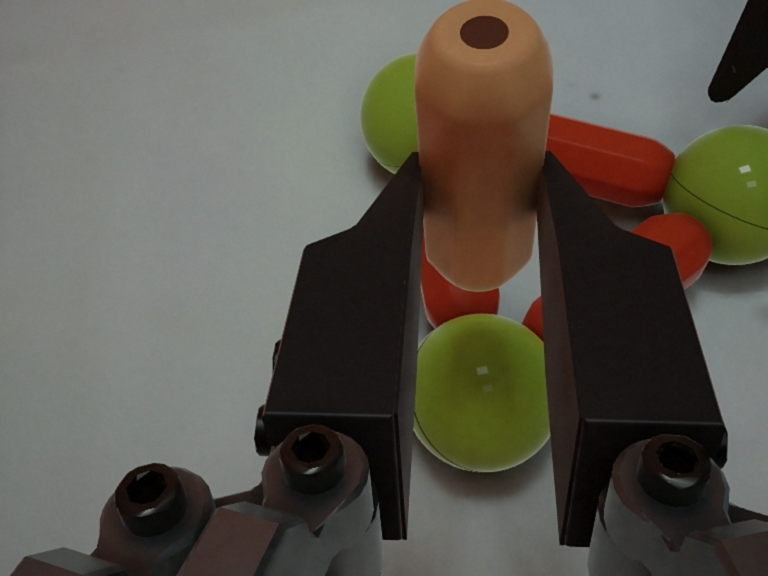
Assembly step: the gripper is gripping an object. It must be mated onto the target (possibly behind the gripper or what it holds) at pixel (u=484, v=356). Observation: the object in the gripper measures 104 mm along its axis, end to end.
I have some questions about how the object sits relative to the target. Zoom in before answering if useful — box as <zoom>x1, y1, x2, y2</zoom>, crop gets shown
<zoom>270, 220, 540, 490</zoom>
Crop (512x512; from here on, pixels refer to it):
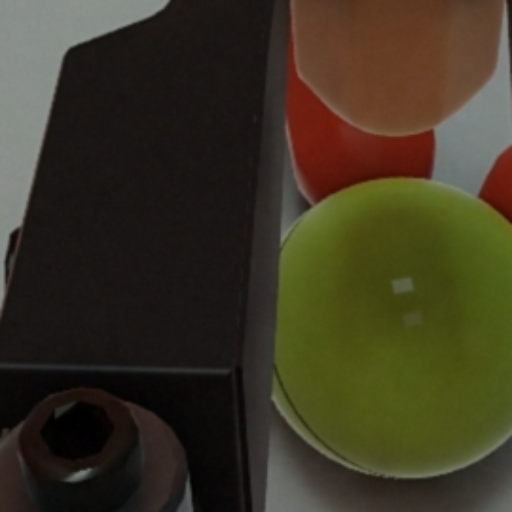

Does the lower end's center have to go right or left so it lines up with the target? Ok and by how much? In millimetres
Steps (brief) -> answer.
Lower end at [390, 217], target at [407, 258]
Gap along the axis ≈ 2.4 mm
Pushed straight on, it lands at [389, 227]
Its miss has a component of 19.4 px left
Scale that way ≈ 9.37 px/mm
Offset = 19.4 / 9.37 = 2.1 mm
=> Right, 2.1 mm

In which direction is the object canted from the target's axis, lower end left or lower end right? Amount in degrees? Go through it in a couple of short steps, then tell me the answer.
Lower end at [390, 217]
30 mm back along its center line: [394, 57]
If it were straight, that would be at [399, 57]
The difference has a component of 4.7 px left
At about 11.13 px/mm, that's 4.7 / 11.13 = 0.4 mm
Its top leans asin(0.4 / 30) = 1° that way, so its lower end points right
=> Right, 1°

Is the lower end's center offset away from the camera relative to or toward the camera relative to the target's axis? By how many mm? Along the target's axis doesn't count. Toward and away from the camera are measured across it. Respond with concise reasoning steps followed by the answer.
Lower end at [390, 217], target at [407, 258]
Gap along the axis ≈ 2.4 mm
Pushed straight on, it lands at [389, 227]
Its miss has a component of 29.0 px away from the camera
Scale that way ≈ 8.24 px/mm
Offset = 29.0 / 8.24 = 3.5 mm
=> Away, 3.5 mm
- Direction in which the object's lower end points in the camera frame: [0.08, 0.53, 0.84]
